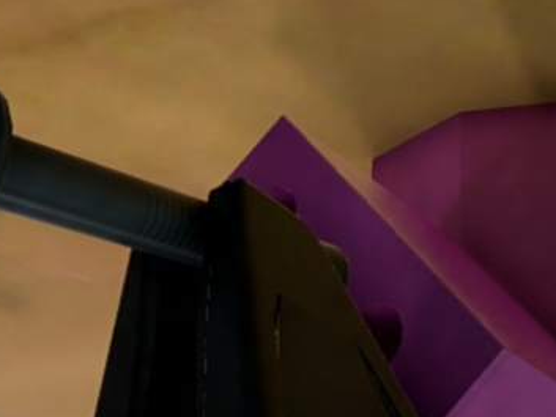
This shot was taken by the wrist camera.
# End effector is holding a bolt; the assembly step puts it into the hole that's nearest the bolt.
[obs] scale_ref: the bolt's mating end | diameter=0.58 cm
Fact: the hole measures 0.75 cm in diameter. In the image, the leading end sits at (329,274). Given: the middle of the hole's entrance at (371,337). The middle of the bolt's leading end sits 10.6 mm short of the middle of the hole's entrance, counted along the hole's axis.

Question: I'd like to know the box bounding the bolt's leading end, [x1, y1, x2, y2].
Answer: [306, 246, 353, 303]
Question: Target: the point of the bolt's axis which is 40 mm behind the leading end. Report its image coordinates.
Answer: (44,183)
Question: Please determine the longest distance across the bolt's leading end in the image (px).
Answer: 58 px
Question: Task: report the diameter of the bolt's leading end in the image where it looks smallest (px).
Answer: 45 px
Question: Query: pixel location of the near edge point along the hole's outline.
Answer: (397,352)
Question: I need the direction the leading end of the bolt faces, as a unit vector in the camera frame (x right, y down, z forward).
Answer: [0.57, 0.38, 0.73]
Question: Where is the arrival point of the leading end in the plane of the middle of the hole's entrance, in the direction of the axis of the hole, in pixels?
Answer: (383,307)
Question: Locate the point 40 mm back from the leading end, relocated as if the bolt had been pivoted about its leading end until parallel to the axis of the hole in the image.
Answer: (63,110)
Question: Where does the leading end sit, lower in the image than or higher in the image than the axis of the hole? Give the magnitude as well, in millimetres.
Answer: higher, 3.2 mm
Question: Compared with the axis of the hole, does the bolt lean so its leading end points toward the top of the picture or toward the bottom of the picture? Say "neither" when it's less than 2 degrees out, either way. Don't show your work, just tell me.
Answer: up
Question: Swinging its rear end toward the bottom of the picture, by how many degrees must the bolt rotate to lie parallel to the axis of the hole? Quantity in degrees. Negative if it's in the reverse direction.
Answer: -8
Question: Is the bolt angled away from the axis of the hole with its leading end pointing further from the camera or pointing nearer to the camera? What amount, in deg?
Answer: further, 3 degrees
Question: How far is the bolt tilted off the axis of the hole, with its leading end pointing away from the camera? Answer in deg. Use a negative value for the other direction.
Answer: 3
